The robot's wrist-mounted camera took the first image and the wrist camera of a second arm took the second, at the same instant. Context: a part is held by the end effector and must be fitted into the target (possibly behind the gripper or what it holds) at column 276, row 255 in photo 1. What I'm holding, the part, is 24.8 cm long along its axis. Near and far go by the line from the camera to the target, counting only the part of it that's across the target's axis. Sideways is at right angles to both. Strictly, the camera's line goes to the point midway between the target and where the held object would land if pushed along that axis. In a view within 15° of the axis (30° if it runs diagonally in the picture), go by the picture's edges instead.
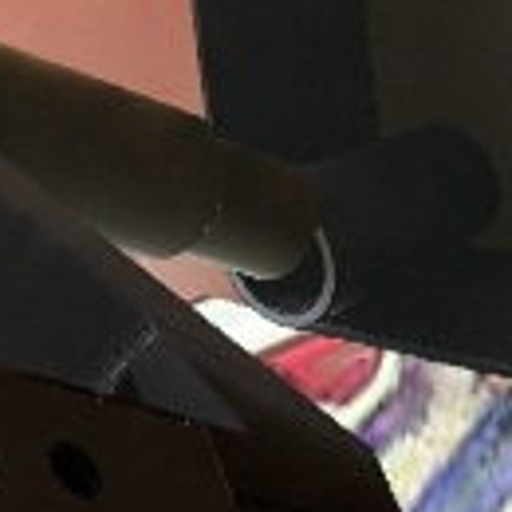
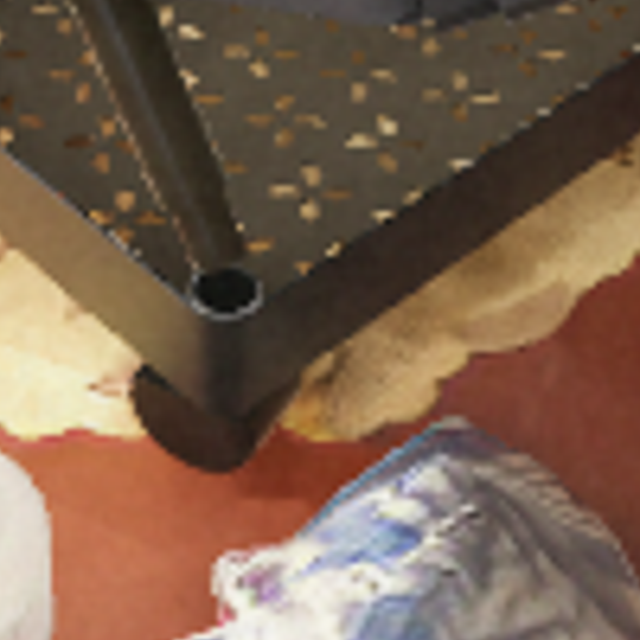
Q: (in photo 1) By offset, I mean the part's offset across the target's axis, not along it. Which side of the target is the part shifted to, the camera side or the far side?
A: The camera side, 6.1 mm.
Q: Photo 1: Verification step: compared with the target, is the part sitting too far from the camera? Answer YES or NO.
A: NO
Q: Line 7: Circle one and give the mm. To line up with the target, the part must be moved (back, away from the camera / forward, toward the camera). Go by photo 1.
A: Back, away from the camera, 6.1 mm
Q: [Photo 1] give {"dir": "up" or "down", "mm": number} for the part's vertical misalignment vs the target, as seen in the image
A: {"dir": "up", "mm": 3.5}
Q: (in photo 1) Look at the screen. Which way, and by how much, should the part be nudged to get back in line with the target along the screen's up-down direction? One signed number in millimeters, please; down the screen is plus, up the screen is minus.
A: +3.5 mm
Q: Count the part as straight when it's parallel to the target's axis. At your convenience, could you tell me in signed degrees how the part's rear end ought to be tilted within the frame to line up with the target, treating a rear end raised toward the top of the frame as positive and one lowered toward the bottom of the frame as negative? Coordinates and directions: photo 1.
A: -27°
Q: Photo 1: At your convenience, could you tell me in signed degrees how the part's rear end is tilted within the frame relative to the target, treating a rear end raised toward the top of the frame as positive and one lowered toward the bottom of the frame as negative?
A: +27°
